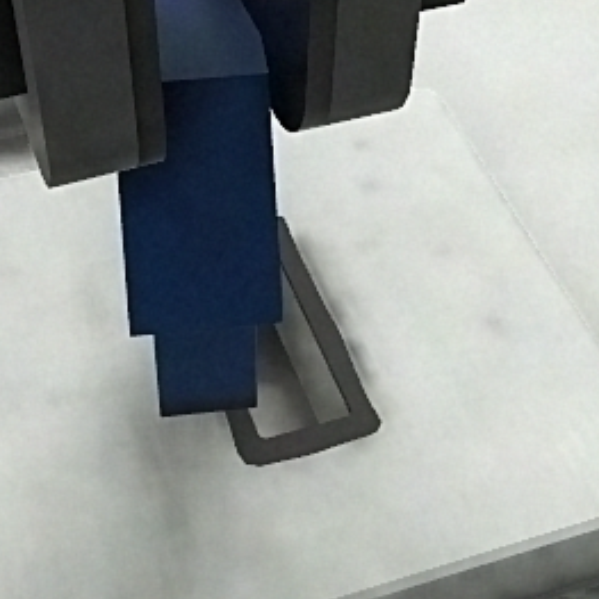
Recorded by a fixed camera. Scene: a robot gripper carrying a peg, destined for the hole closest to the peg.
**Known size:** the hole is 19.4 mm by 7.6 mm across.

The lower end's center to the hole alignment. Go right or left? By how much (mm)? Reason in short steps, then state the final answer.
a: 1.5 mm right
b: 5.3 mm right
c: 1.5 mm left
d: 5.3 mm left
Lower end at [197, 314], hole at [266, 333]
Gap along the axis ≈ 7.7 mm
Pushed straight in, it lands at [199, 379]
Its miss has a component of 67.8 px left
Scale that way ≈ 12.79 px/mm
Offset = 67.8 / 12.79 = 5.3 mm
So: b

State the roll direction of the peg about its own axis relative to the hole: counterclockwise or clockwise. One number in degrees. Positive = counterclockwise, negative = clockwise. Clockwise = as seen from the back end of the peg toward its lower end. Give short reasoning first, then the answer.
Across its lower end, its midline runs from [151, 318] to [242, 309]
Matched to the hole, that would run from [152, 325] to [240, 303]
So it's rolled about 12° clockwise
So: -12

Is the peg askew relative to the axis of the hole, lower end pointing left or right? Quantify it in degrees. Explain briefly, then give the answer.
Lower end at [197, 314]
20 mm back along its center line: [187, 104]
If it were straight, that would be at [190, 108]
The difference has a component of 3.2 px left
At about 15.76 px/mm, that's 3.2 / 15.76 = 0.2 mm
Its back end leans asin(0.2 / 20) = 1° that way, so its lower end points right
So: right, 1°

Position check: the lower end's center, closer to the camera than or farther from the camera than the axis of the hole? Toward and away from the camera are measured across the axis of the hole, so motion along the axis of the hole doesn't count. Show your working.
Lower end at [197, 314], hole at [266, 333]
Gap along the axis ≈ 7.7 mm
Pushed straight in, it lands at [199, 379]
Its miss has a component of 44.9 px closer to the camera
Scale that way ≈ 9.99 px/mm
Offset = 44.9 / 9.99 = 4.5 mm
So: closer

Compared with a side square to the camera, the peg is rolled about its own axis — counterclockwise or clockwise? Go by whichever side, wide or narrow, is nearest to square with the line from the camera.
counterclockwise
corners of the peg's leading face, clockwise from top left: [143, 230], [229, 223], [257, 407], [160, 417]
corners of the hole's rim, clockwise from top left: [186, 259], [272, 239], [355, 415], [260, 441]
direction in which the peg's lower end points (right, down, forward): [-0.02, 0.72, 0.69]
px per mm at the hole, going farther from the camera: 9.7
